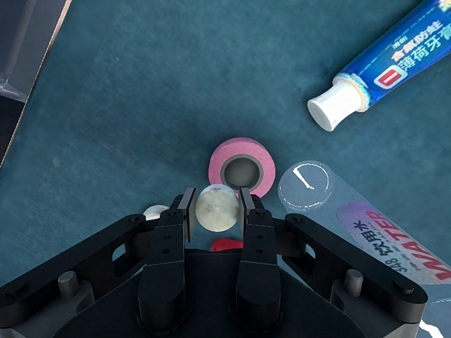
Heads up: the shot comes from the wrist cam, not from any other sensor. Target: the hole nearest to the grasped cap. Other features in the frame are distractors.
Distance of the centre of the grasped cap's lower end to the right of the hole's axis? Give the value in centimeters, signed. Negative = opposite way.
-2.17
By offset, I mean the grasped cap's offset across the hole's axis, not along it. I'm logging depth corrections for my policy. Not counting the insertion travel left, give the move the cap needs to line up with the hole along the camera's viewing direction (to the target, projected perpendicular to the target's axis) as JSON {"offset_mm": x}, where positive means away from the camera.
{"offset_mm": -7.3}
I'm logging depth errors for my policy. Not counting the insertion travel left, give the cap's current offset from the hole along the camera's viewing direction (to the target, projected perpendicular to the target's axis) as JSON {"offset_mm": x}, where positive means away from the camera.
{"offset_mm": 7.3}
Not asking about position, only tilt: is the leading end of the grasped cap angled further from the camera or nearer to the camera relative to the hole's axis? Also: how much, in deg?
16° further
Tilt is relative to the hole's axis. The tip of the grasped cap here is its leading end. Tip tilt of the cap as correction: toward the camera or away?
As correction, the tip should be tilted 16° toward the camera.
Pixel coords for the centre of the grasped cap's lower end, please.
(218, 204)
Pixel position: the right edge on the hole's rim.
(259, 173)
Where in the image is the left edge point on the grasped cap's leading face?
(197, 205)
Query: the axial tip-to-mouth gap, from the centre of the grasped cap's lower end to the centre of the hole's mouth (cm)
3.75
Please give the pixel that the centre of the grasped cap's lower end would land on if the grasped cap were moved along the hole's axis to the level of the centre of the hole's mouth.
(219, 183)
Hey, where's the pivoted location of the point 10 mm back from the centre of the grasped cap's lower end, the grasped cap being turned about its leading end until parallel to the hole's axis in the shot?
(217, 211)
